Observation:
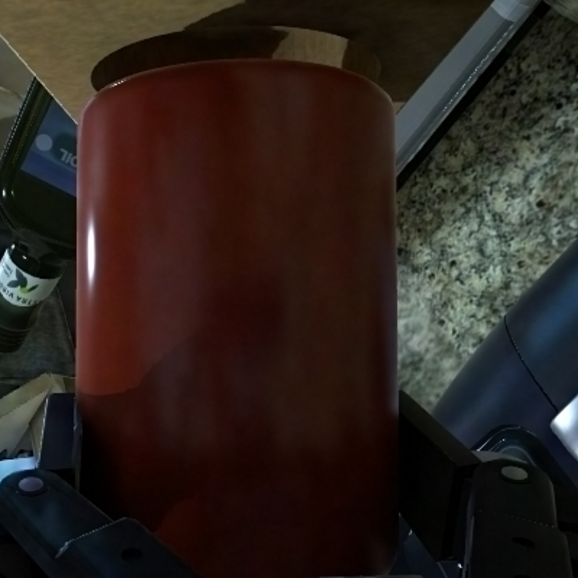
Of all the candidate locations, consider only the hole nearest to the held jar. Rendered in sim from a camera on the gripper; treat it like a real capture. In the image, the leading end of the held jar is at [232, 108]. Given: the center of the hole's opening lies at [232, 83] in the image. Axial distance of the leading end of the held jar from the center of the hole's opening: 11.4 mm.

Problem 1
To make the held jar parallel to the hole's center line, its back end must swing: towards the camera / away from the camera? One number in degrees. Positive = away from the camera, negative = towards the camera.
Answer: 1
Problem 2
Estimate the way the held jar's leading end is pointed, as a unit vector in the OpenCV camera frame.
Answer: [0.00, -1.00, 0.03]
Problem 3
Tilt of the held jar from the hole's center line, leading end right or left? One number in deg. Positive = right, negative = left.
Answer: 0
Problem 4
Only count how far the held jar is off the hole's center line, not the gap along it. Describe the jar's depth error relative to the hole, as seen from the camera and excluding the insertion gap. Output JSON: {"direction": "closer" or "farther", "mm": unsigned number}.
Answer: {"direction": "closer", "mm": 16}
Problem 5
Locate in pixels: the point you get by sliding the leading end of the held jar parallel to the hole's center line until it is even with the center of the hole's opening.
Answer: [232, 60]
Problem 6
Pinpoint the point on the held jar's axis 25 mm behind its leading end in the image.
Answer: [232, 215]
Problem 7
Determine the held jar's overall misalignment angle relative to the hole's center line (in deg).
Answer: 1
